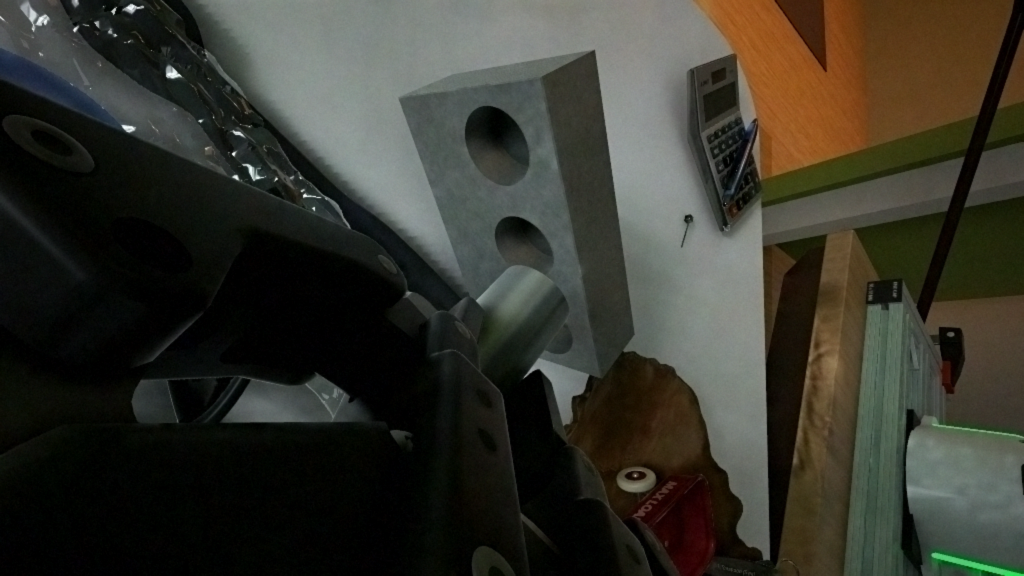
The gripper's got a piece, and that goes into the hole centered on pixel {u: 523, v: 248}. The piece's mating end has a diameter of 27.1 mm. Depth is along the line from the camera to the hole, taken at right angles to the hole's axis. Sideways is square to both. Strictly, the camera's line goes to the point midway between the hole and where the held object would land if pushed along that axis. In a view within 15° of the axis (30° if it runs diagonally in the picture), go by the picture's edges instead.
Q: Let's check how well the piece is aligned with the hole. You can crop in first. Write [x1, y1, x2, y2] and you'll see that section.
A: [420, 160, 710, 450]
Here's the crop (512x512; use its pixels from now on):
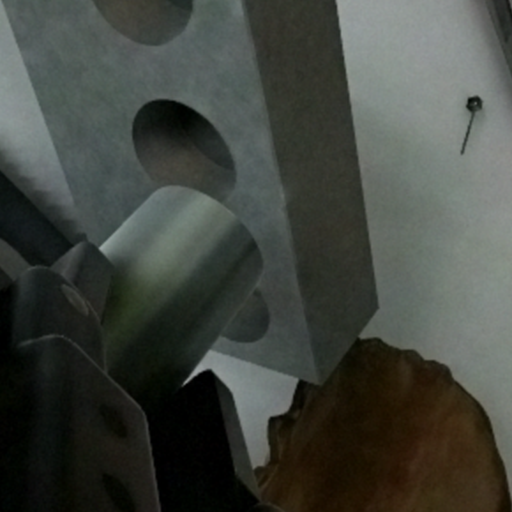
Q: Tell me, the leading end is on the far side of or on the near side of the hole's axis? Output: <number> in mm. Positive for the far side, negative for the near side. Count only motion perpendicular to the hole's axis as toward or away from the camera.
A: -18.3
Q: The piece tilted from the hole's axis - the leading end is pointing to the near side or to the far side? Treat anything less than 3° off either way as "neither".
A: Near side
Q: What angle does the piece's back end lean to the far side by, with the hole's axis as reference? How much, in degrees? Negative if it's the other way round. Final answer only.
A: 5
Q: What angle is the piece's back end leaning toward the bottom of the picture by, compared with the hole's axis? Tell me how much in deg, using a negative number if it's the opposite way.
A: 4
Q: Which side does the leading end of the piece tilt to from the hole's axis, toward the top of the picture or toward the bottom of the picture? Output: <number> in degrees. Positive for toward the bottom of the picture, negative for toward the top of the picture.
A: -4
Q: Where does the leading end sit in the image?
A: [205, 238]
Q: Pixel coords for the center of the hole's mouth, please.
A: [182, 156]
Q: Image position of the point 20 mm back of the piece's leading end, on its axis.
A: [144, 310]
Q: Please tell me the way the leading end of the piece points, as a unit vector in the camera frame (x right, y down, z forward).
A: [0.58, -0.64, 0.50]
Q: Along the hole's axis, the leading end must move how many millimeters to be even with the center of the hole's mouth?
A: 24.8 mm
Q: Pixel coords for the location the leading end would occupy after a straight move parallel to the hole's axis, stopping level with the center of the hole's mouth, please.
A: [272, 172]
